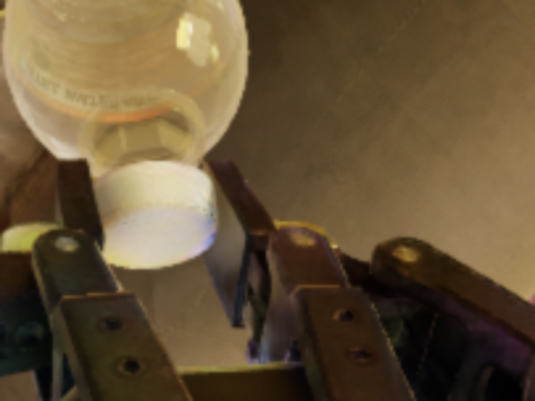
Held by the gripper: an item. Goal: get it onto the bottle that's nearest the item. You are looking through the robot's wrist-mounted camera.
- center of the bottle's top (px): (148, 180)
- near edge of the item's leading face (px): (142, 160)
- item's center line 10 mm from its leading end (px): (153, 237)
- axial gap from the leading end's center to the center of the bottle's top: 3.6 mm
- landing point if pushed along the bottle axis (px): (147, 185)
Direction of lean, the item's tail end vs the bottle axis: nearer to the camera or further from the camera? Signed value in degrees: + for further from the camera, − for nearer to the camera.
10
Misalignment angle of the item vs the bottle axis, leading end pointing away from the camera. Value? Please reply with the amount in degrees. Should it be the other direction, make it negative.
-10
